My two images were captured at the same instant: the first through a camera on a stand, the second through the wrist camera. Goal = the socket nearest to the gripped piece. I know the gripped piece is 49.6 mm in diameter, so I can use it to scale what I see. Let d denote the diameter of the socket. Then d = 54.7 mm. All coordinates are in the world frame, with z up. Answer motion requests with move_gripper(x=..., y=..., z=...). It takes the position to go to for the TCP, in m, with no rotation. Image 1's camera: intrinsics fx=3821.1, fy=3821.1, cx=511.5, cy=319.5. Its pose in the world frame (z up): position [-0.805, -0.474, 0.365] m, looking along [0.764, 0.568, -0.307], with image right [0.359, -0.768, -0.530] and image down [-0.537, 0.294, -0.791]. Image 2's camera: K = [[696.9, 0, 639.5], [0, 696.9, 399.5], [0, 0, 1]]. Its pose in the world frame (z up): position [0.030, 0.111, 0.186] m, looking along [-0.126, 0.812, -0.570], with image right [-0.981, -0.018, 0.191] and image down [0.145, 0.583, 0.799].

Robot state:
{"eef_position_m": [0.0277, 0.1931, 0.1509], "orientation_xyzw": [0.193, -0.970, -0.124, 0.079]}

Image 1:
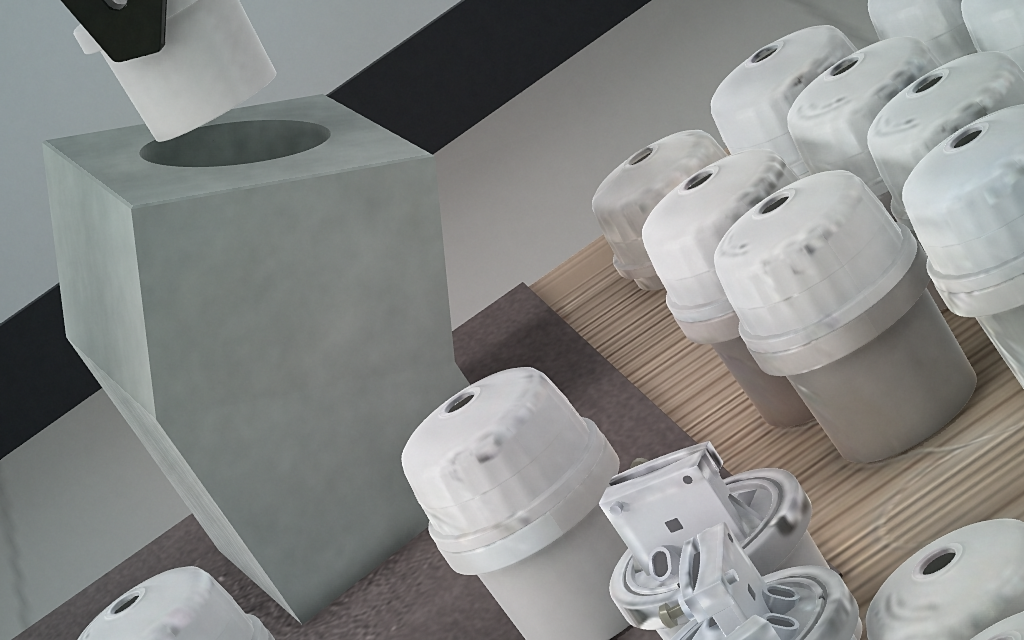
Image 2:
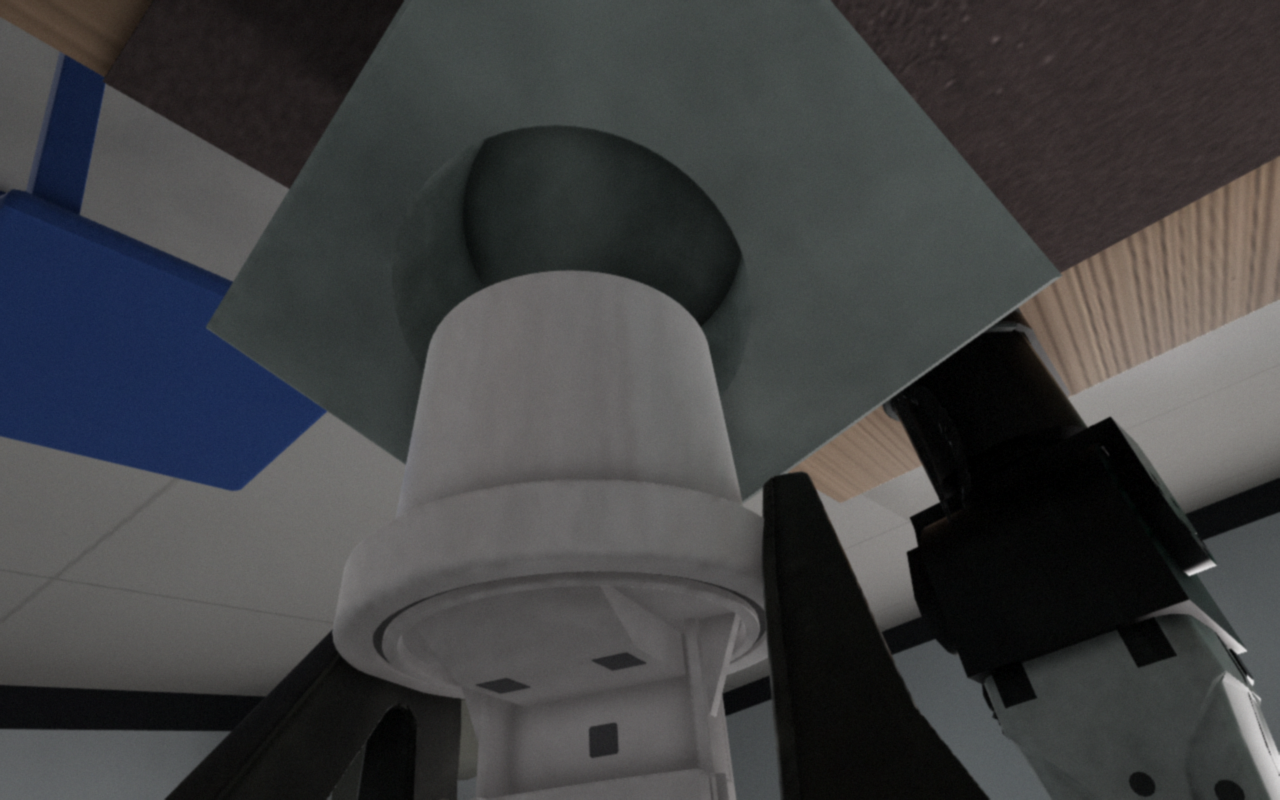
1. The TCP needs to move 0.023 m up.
move_gripper(x=0.0277, y=0.1931, z=0.1739)

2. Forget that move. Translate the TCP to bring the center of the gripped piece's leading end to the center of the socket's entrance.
move_gripper(x=0.0265, y=0.1940, z=0.1394)
